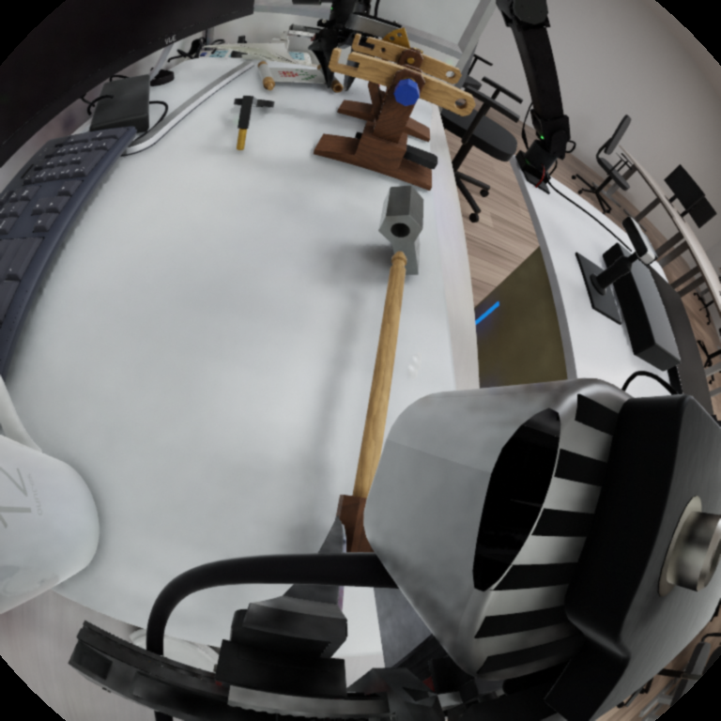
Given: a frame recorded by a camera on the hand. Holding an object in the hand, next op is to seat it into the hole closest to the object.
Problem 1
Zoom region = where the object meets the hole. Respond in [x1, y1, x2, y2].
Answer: [350, 200, 450, 300]
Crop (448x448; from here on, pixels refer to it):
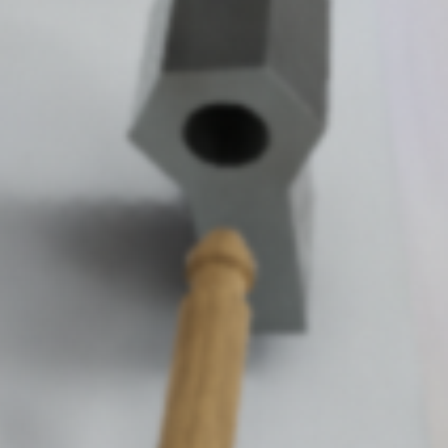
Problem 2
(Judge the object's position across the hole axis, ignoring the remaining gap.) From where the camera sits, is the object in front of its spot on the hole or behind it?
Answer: behind
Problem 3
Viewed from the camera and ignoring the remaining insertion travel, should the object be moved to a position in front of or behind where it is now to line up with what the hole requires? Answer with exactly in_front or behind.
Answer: in_front
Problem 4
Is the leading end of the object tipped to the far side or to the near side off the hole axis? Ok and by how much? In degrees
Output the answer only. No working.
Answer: far side, 1°
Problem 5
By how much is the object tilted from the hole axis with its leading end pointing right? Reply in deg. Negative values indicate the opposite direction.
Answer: 1
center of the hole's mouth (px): (225, 135)
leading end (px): (224, 241)
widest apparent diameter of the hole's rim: 88 px
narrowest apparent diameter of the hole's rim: 63 px
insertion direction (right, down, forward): [0.15, -0.90, 0.42]
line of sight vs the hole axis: 41°
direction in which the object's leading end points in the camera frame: [0.17, -0.88, 0.44]
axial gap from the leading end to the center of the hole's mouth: 9.3 mm
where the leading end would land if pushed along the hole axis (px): (228, 199)
